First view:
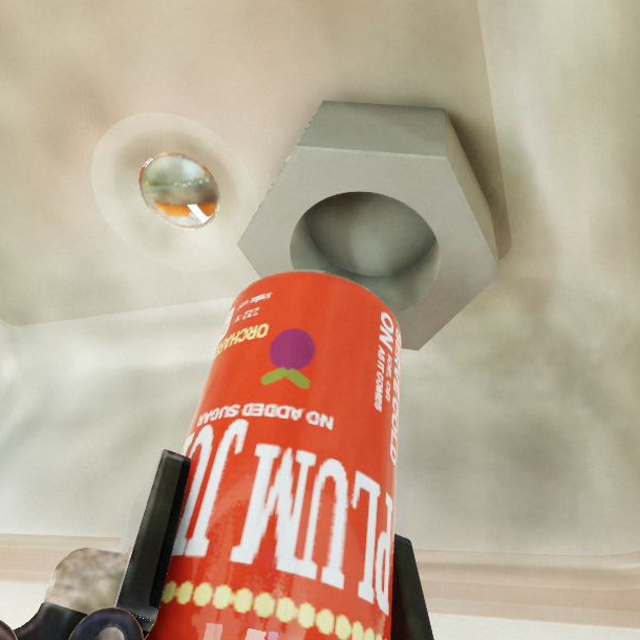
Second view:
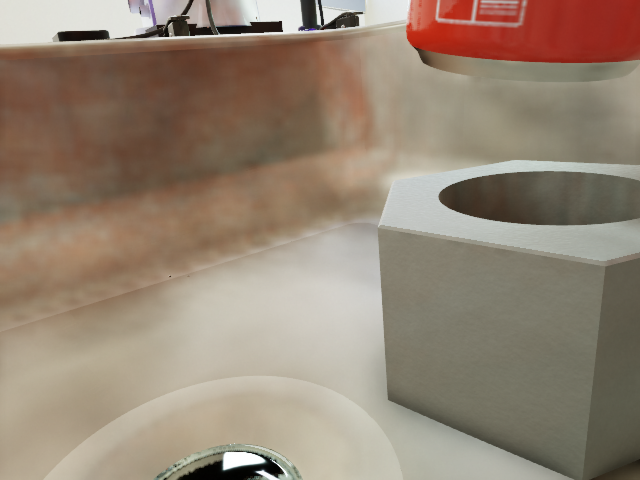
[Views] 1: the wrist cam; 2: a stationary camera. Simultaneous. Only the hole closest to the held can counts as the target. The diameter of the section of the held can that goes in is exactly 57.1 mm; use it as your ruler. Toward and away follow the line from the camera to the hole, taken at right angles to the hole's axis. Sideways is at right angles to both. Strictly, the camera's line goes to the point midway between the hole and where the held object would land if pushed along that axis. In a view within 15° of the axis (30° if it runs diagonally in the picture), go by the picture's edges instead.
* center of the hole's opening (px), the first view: [362, 258]
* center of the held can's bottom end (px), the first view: [316, 317]
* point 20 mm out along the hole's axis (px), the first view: [356, 290]
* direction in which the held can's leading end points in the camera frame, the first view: [0.16, -0.68, 0.72]
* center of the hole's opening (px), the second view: [544, 193]
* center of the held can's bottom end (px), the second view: [519, 64]
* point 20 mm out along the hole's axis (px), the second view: [549, 120]
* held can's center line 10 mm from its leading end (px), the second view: [528, 20]
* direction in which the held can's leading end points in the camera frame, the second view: [0.00, 0.87, 0.49]
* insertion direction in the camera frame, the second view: [0.10, 0.94, 0.33]
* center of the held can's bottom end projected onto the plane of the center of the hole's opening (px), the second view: [514, 201]
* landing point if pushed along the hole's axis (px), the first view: [333, 259]
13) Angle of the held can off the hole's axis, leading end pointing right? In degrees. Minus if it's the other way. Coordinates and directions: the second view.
-9.0
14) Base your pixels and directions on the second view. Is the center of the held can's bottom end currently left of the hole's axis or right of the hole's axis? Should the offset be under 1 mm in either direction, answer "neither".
left
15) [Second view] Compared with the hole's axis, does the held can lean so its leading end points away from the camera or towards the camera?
away
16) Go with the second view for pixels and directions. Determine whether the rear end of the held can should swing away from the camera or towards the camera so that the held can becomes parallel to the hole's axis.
away
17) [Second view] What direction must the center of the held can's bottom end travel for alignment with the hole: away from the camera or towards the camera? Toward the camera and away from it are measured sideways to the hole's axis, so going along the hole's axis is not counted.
away
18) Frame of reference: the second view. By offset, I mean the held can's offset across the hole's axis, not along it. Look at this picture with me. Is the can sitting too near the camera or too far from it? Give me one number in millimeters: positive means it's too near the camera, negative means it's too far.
+9.0 mm
